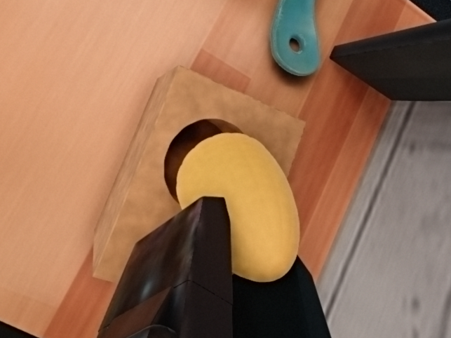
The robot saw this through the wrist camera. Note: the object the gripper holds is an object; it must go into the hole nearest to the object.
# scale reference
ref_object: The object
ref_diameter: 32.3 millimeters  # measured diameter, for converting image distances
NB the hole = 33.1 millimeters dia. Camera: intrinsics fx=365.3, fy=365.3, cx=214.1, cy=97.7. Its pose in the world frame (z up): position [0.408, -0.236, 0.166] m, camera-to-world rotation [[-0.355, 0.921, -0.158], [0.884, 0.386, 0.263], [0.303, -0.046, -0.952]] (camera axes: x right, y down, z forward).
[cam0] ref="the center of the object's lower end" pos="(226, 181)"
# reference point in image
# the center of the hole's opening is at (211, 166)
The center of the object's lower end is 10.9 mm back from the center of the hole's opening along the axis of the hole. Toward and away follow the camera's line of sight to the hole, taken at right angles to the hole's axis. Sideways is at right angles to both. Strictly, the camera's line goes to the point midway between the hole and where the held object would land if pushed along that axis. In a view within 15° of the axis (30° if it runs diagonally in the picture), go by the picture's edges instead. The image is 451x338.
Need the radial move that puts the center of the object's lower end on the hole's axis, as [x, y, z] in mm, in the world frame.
[-2.3, -2.9, 0.0]

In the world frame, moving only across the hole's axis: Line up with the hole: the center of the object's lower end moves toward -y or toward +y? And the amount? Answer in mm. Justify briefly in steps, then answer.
Move toward the bottom of the picture ≈ -2.1 mm, along [1.00, -0.08, 0.00]
Move further from the camera ≈ -3.0 mm, along [0.08, 1.00, 0.00]
y: -2.1 × -0.08 + -3.0 × 1.0 = -2.8 mm
Final answer: 2.8 mm -y

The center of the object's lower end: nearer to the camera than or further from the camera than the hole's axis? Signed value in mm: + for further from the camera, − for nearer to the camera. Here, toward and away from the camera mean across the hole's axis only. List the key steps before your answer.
Leading end at (226, 181), hole at (211, 166)
Gap along the axis ≈ 10.9 mm
Pushed straight in, it lands at (216, 175)
Its miss has a component of 8.3 px further from the camera
Scale that way ≈ 2.73 px/mm
Offset = 8.3 / 2.73 = 3.0 mm
Final answer: 3.0

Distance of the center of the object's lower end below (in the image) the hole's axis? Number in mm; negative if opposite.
2.1

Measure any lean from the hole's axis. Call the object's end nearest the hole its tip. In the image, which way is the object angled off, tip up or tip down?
Tip up

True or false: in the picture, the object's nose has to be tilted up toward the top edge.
False

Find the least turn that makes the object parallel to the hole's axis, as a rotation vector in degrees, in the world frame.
[1, -15, 0]

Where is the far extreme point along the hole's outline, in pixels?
(251, 185)

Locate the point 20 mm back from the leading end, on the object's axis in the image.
(245, 212)

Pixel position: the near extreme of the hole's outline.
(168, 146)

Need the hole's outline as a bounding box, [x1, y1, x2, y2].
[163, 118, 255, 215]

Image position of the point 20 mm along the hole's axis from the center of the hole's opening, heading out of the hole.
(231, 175)

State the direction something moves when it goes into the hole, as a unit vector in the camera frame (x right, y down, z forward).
[-0.30, 0.05, 0.95]

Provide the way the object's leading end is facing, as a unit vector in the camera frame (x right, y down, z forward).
[-0.22, -0.21, 0.95]

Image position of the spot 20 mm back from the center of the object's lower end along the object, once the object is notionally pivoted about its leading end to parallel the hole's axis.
(251, 193)
